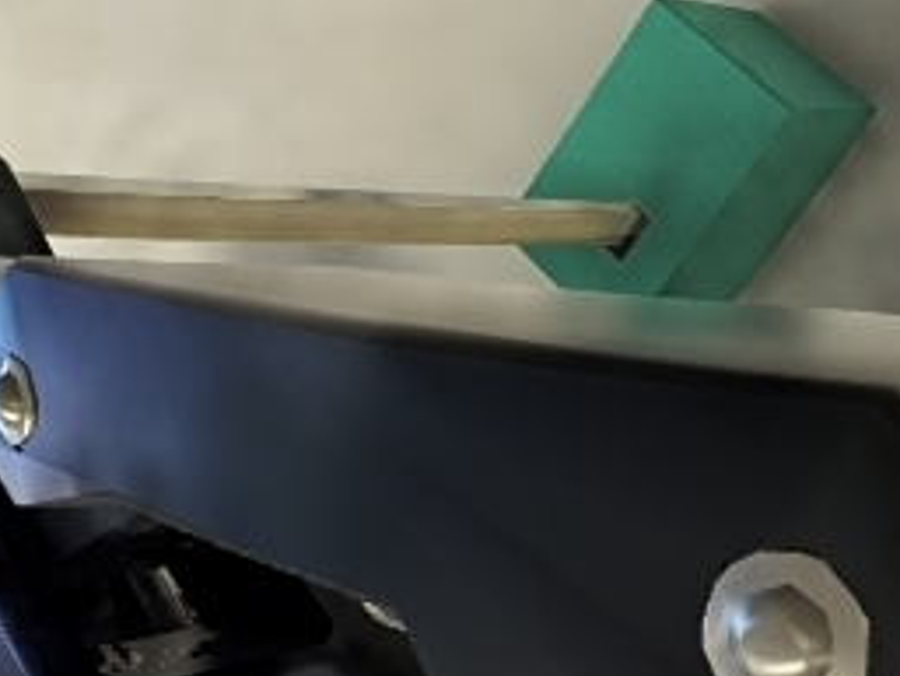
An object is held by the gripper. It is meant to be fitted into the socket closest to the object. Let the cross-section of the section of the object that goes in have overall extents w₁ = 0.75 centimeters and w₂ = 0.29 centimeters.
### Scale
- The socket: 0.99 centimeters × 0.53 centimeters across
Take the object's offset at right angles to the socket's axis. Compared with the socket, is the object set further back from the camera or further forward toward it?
Further forward

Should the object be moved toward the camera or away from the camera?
away from the camera

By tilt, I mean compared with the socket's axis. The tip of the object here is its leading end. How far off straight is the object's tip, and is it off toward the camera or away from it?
4°, toward the camera

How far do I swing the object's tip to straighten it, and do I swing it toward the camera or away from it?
4°, away from the camera

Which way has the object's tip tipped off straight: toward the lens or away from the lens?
Toward the lens, by 4°.

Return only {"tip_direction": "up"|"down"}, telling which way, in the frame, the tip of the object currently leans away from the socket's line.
{"tip_direction": "down"}

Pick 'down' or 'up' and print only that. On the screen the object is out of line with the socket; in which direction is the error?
up
